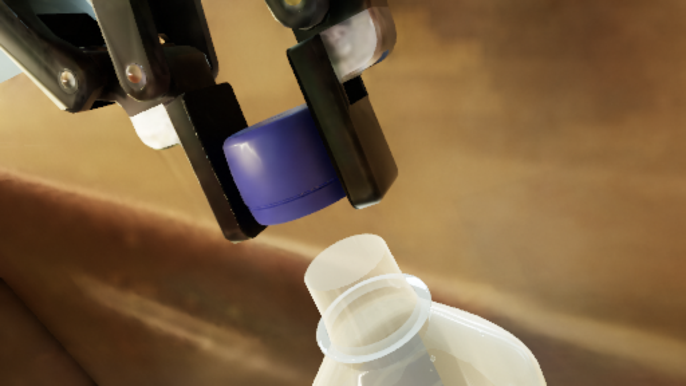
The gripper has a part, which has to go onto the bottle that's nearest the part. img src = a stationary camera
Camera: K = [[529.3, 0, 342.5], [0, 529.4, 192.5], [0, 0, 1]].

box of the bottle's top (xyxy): [304, 233, 385, 290]
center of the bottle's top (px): [344, 260]
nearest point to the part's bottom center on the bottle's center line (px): [313, 201]
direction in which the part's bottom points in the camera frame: [0.38, 0.90, 0.22]
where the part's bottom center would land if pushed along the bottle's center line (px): [342, 257]
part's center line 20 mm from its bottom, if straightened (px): [274, 128]

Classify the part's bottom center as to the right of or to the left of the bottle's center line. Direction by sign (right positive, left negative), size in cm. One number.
0.0
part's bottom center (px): [311, 199]

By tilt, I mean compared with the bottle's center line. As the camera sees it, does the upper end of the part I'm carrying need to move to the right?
No

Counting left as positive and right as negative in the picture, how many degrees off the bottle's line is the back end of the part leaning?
-4°

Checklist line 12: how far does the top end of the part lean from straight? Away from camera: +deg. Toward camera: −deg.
9°

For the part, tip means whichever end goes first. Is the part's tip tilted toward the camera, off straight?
Yes.

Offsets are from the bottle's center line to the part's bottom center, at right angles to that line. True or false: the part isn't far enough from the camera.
False

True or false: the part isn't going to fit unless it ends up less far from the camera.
True
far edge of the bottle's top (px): [335, 242]
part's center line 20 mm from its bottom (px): [279, 124]
